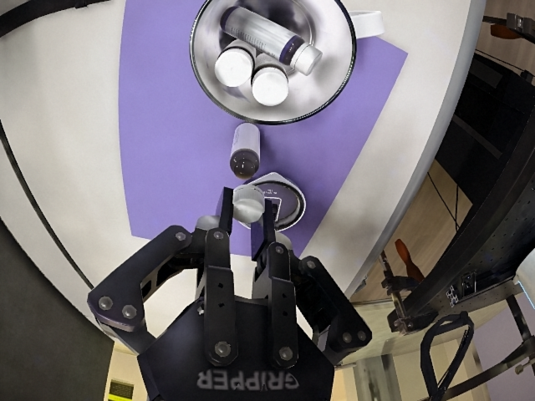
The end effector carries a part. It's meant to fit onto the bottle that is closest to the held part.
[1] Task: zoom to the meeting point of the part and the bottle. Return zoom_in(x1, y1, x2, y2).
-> zoom_in(210, 110, 320, 220)
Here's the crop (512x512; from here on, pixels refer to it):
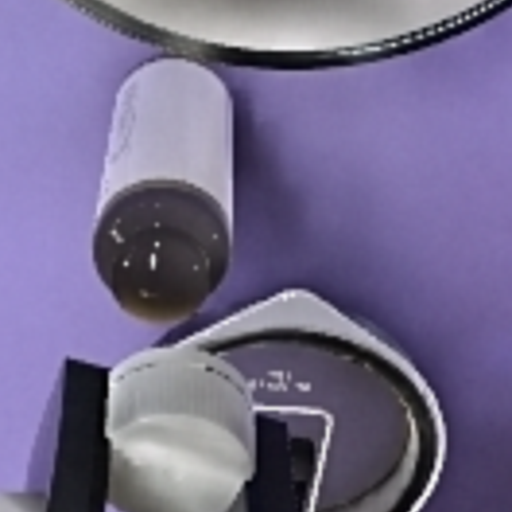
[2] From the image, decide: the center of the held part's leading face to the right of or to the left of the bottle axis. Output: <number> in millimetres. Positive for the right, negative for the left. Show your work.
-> Leading end at [175, 405], bottle at [159, 285]
Gap along the axis ≈ 35.1 mm
Pushed straight on, it lands at [181, 262]
Its miss has a component of 20.1 px to the right
Scale that way ≈ 6.13 px/mm
Offset = 20.1 / 6.13 = 3.3 mm
Final answer: 3.3
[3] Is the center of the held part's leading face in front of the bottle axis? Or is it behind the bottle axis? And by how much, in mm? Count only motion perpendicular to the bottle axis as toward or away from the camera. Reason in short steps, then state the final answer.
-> Leading end at [175, 405], bottle at [159, 285]
Gap along the axis ≈ 35.1 mm
Pushed straight on, it lands at [181, 262]
Its miss has a component of 23.9 px toward the viewer
Scale that way ≈ 5.08 px/mm
Offset = 23.9 / 5.08 = 4.7 mm
Final answer: 4.7 mm in front
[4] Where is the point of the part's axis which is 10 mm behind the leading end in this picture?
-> [173, 456]
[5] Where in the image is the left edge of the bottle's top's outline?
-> [110, 282]
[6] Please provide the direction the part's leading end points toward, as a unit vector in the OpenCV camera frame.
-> [-0.04, -0.68, 0.73]
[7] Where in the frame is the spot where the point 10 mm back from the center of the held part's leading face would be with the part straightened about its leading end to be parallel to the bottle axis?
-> [173, 455]
